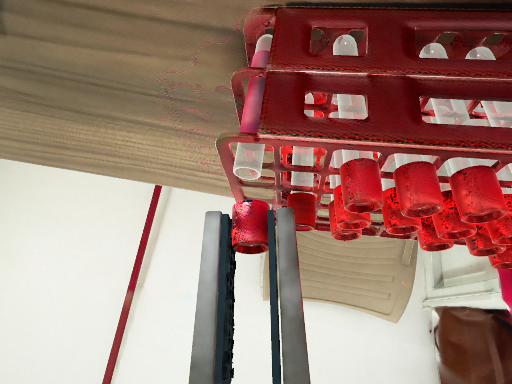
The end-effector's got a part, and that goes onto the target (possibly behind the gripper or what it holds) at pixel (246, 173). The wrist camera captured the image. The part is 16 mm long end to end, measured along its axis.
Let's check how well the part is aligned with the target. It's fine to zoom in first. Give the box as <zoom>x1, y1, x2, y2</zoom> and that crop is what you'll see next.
<zoom>170, 130, 320, 280</zoom>
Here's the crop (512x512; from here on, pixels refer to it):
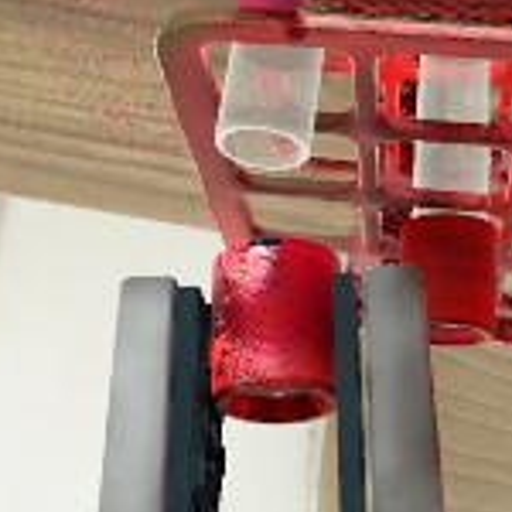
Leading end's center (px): (276, 264)
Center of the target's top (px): (262, 148)
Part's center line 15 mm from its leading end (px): (277, 393)
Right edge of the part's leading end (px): (341, 266)
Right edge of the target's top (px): (310, 156)
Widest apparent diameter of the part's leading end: 129 px
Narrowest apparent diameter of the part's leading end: 56 px
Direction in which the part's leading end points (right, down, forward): [-0.01, -0.88, 0.47]
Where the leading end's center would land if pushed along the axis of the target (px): (293, 154)

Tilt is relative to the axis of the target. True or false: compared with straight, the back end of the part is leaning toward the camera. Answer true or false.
true

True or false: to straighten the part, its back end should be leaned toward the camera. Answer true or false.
false

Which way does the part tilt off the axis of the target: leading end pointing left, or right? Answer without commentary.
Left

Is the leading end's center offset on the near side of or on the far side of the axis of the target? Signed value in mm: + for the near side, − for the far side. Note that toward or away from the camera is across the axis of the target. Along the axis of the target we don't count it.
-0.1
